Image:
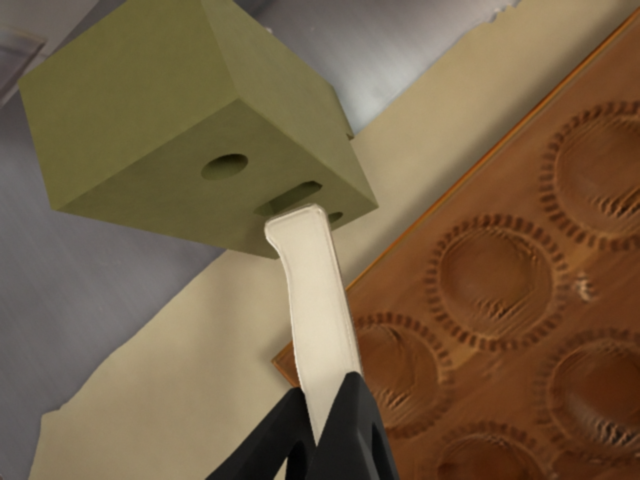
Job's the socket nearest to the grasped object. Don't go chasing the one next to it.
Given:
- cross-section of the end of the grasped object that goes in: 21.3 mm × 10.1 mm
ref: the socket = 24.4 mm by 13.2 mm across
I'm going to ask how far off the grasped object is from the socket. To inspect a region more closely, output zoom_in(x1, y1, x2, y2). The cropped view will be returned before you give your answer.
zoom_in(160, 110, 530, 480)
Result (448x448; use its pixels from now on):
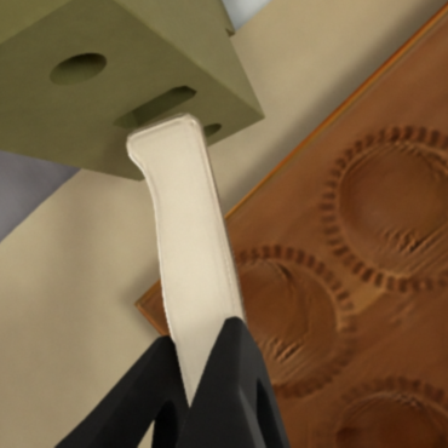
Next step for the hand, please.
Tilt the grasped object's back end 10° to the right and 6° away from the viewer, pivoting on its leading end. Then push it straight in.
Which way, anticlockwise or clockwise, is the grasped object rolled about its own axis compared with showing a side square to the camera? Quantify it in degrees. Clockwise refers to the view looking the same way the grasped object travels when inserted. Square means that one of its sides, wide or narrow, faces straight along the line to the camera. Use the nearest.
21° anticlockwise
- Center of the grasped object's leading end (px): (162,124)
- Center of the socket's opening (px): (155,108)
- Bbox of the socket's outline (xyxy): [112, 85, 197, 128]
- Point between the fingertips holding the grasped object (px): (208,344)
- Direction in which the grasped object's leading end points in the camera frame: [-0.20, -0.91, 0.36]
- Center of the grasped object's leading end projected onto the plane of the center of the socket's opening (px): (155,107)
